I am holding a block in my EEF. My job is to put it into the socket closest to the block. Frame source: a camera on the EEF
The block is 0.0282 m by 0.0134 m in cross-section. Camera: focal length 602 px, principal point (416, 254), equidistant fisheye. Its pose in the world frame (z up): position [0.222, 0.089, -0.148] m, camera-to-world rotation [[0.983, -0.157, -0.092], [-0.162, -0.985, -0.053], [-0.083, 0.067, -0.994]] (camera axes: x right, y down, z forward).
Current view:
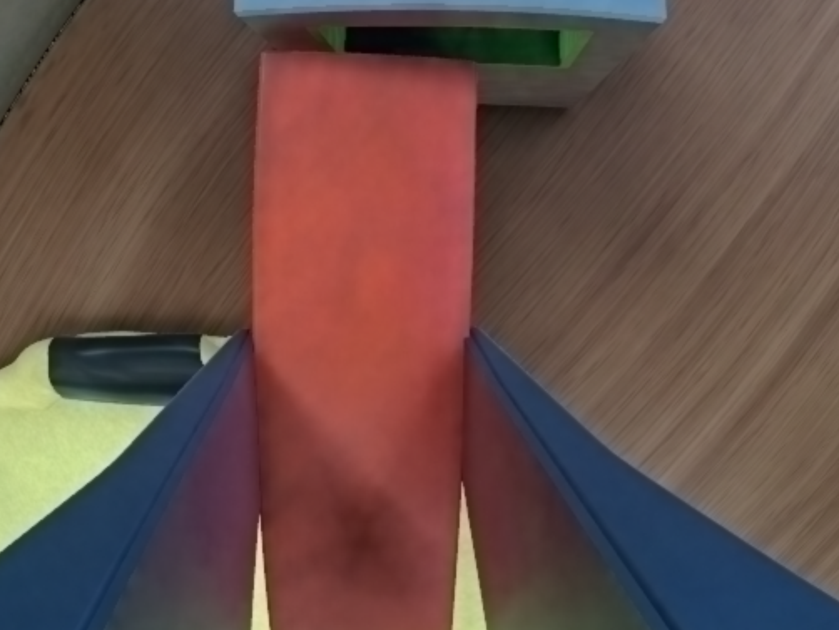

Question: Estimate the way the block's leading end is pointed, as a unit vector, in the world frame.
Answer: [0.19, 0.98, -0.01]
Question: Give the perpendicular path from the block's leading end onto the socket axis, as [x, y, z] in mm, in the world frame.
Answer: [11.2, -2.2, -0.1]
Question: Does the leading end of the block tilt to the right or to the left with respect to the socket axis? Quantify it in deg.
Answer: 0 degrees
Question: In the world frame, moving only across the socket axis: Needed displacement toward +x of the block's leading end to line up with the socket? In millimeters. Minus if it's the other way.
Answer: +11.2
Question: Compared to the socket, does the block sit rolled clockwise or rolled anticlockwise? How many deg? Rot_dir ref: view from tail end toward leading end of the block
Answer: 13 degrees clockwise
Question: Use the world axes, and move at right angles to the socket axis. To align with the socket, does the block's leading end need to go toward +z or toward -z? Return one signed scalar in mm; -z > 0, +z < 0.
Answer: +0.1
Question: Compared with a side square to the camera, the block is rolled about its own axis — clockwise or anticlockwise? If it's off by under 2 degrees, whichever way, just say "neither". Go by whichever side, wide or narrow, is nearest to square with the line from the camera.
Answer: Clockwise
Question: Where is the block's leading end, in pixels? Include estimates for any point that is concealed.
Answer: (367, 65)
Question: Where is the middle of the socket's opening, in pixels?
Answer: (450, 46)
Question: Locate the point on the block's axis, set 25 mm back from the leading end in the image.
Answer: (361, 245)
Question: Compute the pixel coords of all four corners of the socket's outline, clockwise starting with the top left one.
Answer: (316, 27), (582, 32), (559, 66), (344, 62)
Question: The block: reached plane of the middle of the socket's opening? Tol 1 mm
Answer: No
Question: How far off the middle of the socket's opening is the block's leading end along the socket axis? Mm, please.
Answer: 2.8 mm
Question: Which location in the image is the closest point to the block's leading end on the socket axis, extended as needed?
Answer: (450, 65)
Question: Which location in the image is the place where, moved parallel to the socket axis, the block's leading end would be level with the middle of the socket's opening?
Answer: (368, 46)
